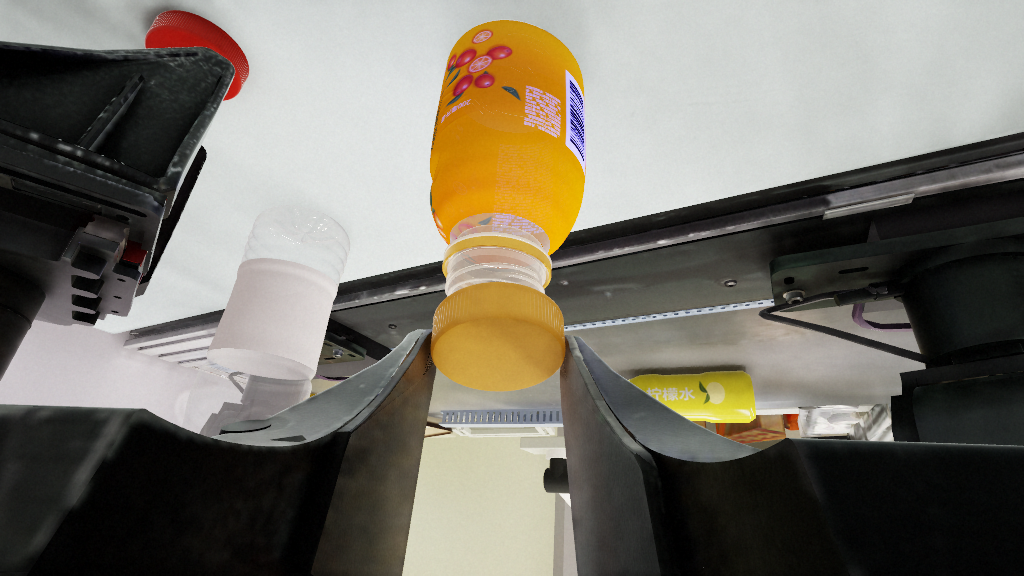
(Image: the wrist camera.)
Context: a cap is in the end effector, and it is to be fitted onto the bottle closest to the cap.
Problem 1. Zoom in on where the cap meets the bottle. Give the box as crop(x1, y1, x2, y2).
crop(350, 160, 630, 440)
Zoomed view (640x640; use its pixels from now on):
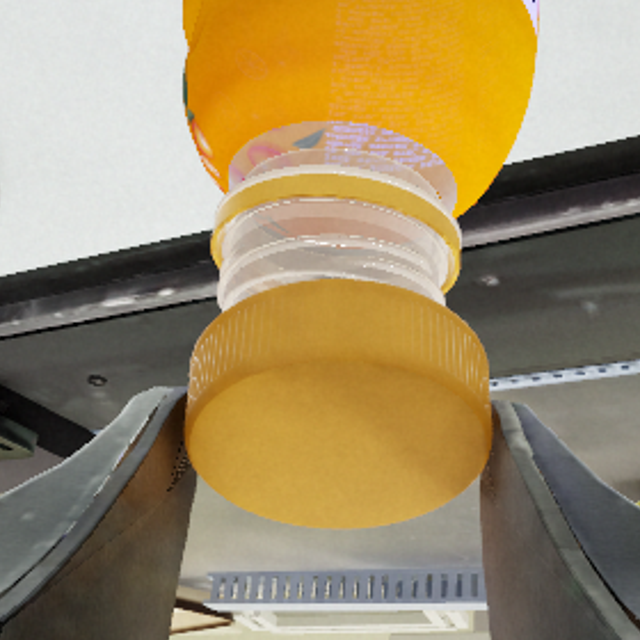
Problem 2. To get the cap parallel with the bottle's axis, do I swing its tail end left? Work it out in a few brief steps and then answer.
Leading end at (339, 379)
10 mm back along its center line: (338, 441)
If it were straight, that would be at (333, 450)
The difference has a component of 4.7 px right
At about 7.79 px/mm, that's 4.7 / 7.79 = 0.6 mm
Its tail end leans asin(0.6 / 10) = 3° that way, so its leading end points left
Final answer: yes
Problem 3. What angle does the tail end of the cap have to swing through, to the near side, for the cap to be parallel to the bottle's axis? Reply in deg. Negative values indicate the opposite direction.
-15
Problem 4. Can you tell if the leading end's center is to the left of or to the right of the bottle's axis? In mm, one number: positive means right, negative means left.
2.4
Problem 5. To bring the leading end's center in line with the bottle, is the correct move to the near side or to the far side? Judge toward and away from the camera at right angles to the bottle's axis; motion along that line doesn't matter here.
far side
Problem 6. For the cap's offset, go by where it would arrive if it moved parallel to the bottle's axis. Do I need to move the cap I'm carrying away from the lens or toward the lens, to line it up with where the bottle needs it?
I need to move it away from the lens.
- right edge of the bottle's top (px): (436, 334)
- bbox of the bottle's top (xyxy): [221, 272, 436, 366]
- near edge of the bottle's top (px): (333, 272)
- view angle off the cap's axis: 52 deg
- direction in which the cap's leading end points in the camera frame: [-0.01, -0.74, 0.68]
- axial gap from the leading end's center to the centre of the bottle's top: 16.3 mm
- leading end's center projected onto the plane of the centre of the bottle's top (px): (350, 272)
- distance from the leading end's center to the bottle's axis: 17.5 mm
